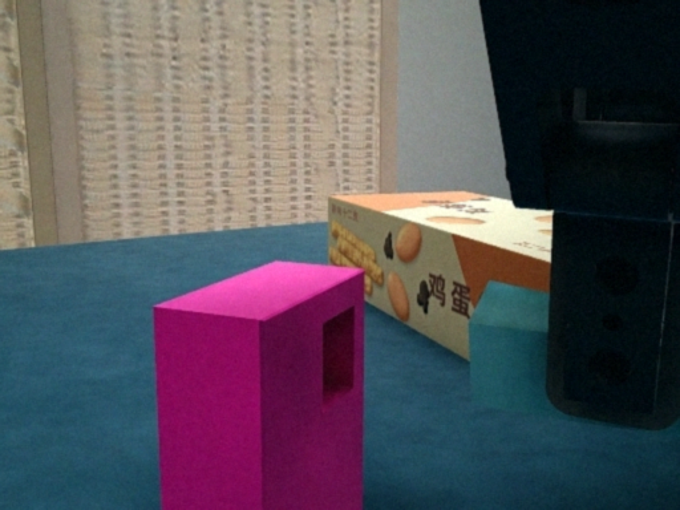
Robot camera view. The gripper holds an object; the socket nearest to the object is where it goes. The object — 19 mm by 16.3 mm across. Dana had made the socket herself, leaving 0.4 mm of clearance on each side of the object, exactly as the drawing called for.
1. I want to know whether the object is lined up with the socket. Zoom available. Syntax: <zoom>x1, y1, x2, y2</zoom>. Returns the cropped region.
<zoom>150, 130, 500, 480</zoom>
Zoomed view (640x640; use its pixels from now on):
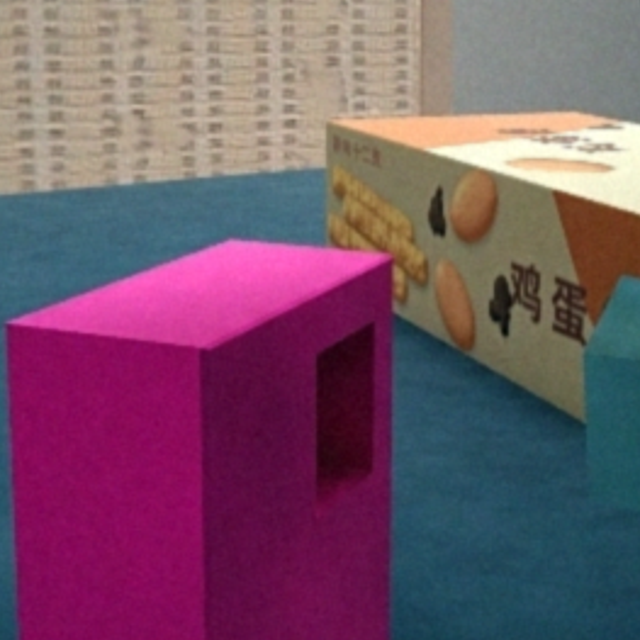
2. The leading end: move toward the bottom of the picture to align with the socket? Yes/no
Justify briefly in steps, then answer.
Leading end at (605, 387), socket at (346, 416)
Gap along the axis ≈ 32.4 mm
Pushed straight in, it lands at (332, 354)
Its miss has a component of 60.0 px toward the top of the picture
Scale that way ≈ 8.46 px/mm
Offset = 60.0 / 8.46 = 7.1 mm
Final answer: yes
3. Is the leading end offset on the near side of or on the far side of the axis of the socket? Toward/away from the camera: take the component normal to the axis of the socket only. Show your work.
Leading end at (605, 387), socket at (346, 416)
Gap along the axis ≈ 32.4 mm
Pushed straight in, it lands at (332, 354)
Its miss has a component of 21.2 px to the near side
Scale that way ≈ 3.27 px/mm
Offset = 21.2 / 3.27 = 6.5 mm
Final answer: near side
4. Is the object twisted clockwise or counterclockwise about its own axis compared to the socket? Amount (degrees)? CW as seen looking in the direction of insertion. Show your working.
Across its leading end, its midline runs from (603, 312) to (608, 458)
Matched to the socket, that would run from (610, 302) to (601, 470)
So it's rolled about 18° counterclockwise
Final answer: 18° counterclockwise
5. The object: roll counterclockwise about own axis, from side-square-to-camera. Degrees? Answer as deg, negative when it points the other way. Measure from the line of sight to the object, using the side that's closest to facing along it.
35
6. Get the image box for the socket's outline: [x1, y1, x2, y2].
[316, 320, 374, 518]
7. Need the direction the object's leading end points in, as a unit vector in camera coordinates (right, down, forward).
[-0.91, -0.09, 0.40]
